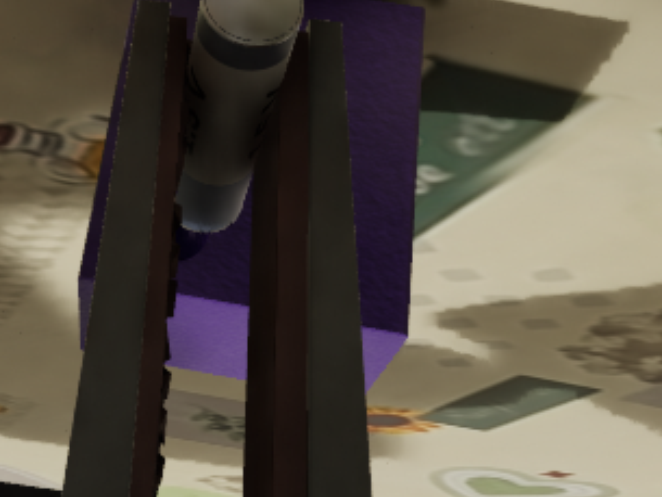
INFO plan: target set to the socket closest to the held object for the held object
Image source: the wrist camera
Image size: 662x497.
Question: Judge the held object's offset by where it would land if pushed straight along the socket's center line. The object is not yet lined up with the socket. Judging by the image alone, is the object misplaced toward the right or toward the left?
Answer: Toward the right
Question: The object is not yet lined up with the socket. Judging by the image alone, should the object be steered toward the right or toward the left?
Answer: Toward the left
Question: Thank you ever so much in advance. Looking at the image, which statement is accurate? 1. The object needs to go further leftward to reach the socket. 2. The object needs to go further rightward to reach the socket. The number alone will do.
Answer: 1
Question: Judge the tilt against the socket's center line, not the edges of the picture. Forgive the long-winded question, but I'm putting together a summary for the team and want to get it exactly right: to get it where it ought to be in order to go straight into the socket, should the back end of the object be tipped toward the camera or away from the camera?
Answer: Toward
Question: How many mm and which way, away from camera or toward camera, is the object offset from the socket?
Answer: 7.6 mm toward the camera.
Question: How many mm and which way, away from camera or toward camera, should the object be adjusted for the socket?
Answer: 7.6 mm away from the camera.
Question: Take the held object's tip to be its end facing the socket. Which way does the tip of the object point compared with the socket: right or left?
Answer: Left
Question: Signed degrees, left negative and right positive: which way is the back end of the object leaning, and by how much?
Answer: +2°
